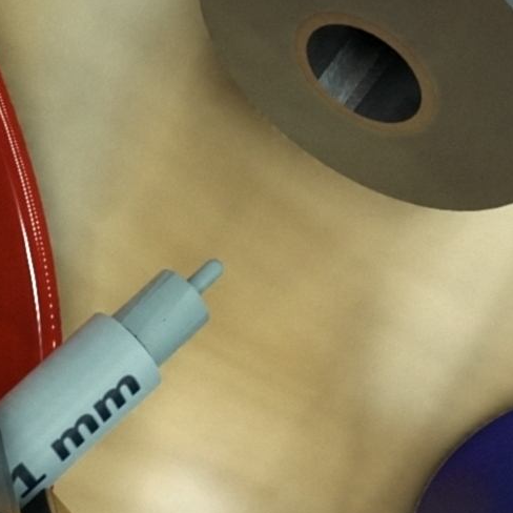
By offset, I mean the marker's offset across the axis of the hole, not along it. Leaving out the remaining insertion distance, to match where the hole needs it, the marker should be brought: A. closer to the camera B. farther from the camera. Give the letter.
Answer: A

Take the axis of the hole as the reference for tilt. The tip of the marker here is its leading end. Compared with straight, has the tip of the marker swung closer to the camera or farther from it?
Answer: farther

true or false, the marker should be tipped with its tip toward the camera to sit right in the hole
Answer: true

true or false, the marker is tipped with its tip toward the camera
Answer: false

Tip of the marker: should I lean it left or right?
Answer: Left.

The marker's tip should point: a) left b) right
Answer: a
